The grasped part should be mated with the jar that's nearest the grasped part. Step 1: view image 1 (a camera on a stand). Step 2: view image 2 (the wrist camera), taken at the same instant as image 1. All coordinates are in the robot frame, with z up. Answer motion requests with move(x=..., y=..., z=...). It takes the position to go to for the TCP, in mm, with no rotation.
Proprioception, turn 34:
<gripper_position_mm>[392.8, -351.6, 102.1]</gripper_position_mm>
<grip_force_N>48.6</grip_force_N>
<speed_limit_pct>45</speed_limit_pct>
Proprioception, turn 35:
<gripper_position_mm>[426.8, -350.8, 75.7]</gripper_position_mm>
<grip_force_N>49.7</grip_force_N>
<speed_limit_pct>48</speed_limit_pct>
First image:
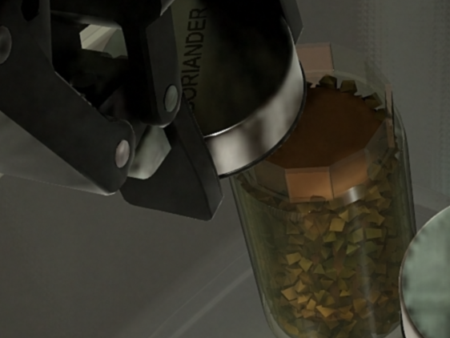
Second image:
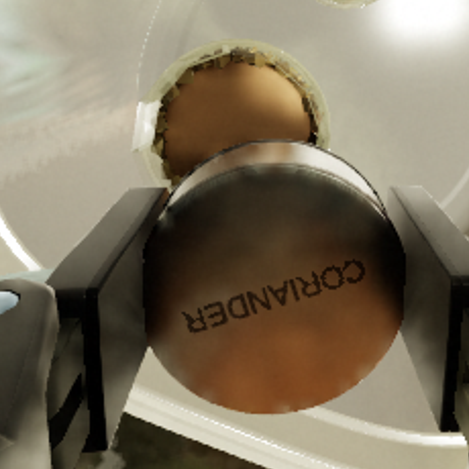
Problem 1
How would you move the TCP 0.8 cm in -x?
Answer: move(x=418.8, y=-350.8, z=75.7)

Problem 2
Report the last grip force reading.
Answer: 49.7 N
